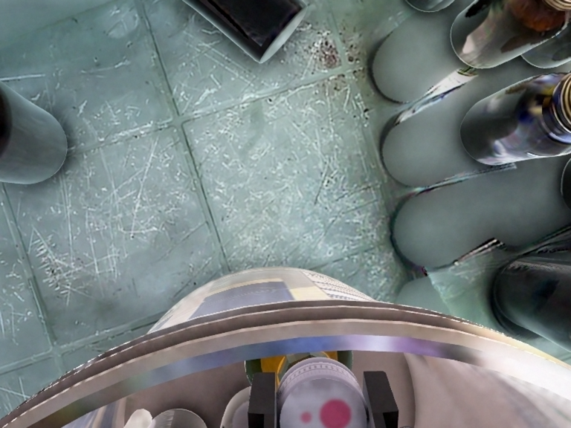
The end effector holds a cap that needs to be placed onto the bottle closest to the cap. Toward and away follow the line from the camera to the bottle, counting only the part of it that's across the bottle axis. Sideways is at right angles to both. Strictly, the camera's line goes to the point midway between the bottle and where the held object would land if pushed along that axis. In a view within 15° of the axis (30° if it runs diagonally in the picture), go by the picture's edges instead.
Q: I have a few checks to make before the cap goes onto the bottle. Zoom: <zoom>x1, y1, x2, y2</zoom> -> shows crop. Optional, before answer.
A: <zoom>260, 278, 410, 428</zoom>
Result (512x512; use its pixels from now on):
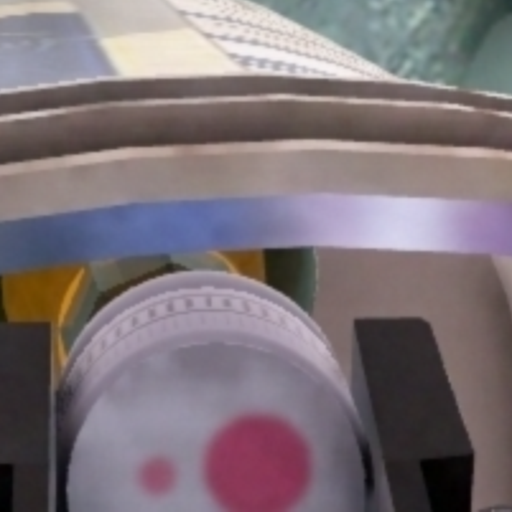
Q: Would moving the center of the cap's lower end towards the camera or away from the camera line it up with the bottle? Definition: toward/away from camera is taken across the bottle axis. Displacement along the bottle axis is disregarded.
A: Away
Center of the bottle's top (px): (171, 365)
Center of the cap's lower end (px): (201, 416)
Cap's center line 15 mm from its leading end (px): (213, 475)
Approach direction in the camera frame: [-0.10, 0.01, 1.00]
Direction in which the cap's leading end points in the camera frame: [-0.01, -0.01, 1.00]
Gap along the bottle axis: 30.3 mm
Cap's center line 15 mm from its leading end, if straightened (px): (227, 472)
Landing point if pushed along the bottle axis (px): (159, 326)
